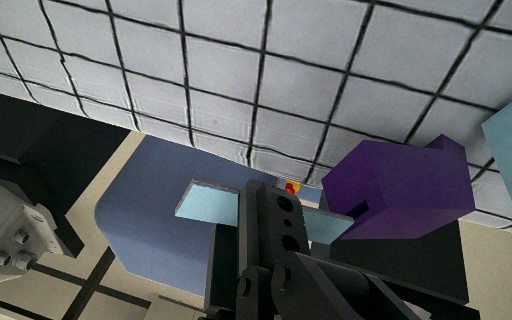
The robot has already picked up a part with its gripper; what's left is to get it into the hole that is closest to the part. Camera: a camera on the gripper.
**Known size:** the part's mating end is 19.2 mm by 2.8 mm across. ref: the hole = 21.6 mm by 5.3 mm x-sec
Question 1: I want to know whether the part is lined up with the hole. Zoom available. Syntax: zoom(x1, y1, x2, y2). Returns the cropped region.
zoom(200, 50, 470, 320)
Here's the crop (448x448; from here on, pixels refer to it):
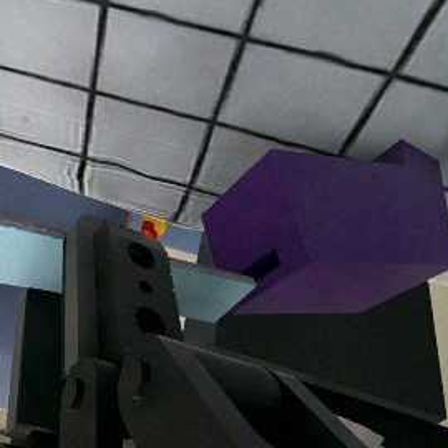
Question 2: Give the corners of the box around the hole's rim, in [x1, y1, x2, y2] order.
[231, 247, 281, 294]
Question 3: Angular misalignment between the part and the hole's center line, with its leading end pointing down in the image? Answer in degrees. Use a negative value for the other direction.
10
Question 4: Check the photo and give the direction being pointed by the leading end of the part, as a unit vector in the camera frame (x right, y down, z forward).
[0.87, 0.26, 0.43]
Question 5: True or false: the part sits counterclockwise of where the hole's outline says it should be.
True.
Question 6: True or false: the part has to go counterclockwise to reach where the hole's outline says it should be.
False.
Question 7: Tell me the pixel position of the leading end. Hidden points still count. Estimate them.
(233, 301)
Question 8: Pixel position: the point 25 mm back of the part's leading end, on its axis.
(160, 285)
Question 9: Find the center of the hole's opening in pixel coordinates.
(255, 272)
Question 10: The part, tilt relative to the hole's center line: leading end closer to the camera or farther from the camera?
Farther
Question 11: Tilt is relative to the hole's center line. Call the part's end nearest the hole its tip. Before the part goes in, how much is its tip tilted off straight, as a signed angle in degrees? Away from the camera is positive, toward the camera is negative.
+5°
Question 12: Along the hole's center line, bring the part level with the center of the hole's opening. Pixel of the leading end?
(258, 300)
